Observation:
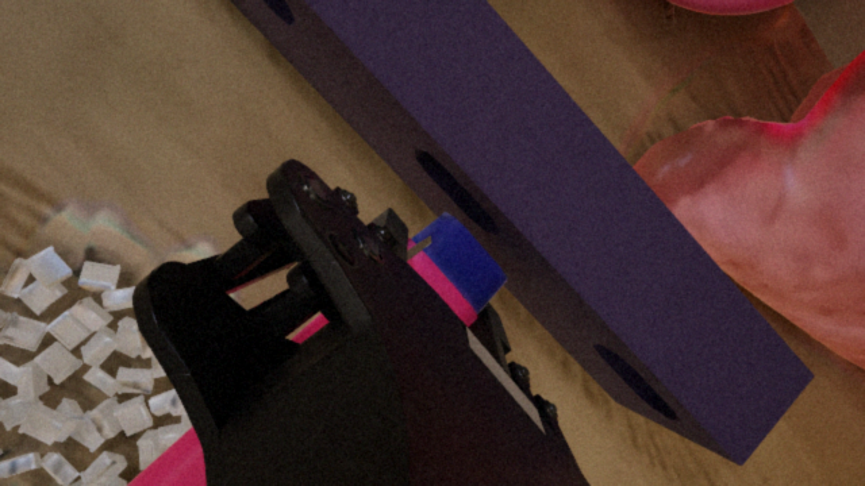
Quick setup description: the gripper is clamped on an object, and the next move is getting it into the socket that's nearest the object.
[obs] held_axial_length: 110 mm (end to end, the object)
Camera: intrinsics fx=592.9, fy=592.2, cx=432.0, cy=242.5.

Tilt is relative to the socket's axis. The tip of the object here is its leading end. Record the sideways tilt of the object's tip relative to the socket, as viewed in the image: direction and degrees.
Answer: Right, 2°
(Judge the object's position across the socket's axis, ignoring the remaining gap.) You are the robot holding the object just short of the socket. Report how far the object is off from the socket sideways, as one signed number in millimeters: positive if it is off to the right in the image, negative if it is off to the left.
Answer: +12.8 mm
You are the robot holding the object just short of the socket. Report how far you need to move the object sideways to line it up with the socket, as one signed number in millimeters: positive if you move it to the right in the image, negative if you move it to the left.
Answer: -12.8 mm
